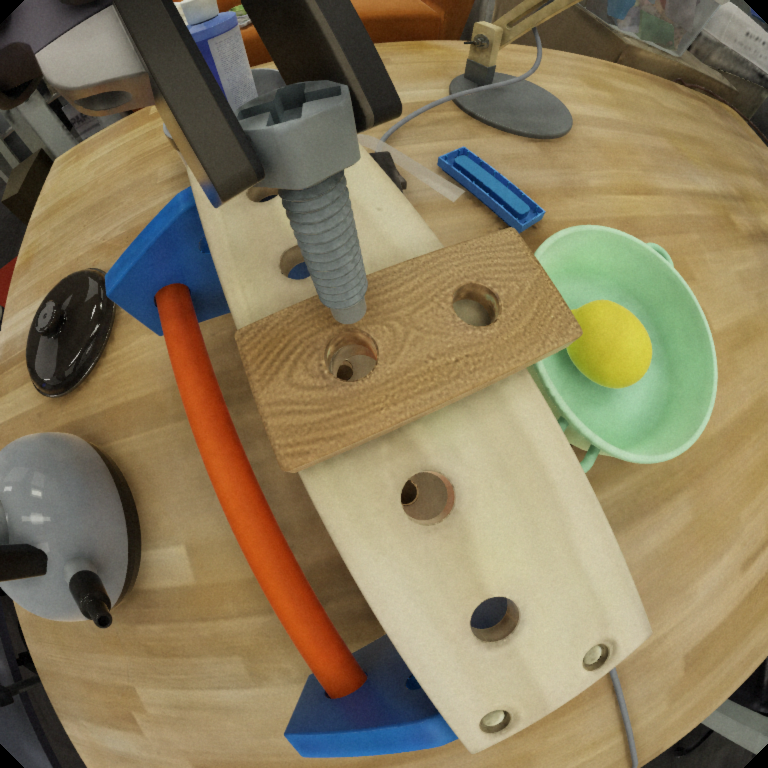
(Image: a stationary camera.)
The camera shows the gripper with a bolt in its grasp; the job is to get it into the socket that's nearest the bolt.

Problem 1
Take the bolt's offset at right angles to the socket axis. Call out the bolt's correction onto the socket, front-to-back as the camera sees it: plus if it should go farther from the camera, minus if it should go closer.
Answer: -8.6 mm
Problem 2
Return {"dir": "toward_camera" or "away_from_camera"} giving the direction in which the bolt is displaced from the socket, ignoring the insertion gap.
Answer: {"dir": "away_from_camera"}
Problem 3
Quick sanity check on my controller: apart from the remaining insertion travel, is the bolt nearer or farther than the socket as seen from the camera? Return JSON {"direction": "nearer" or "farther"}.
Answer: {"direction": "farther"}
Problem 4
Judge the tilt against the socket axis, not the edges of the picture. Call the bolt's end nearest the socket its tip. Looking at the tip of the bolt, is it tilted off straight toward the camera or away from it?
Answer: Toward
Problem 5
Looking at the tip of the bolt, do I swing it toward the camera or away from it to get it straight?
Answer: Away
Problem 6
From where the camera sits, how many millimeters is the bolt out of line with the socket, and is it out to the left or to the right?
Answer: 2.0 mm, to the right
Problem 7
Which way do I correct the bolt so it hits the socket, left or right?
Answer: left
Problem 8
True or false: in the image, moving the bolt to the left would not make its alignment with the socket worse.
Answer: True
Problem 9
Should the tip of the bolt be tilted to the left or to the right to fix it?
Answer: The tip should be tilted to the left.
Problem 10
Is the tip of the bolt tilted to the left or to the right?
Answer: The tip is tilted to the right.
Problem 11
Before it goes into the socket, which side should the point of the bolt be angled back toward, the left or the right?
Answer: It should be angled back toward the left.
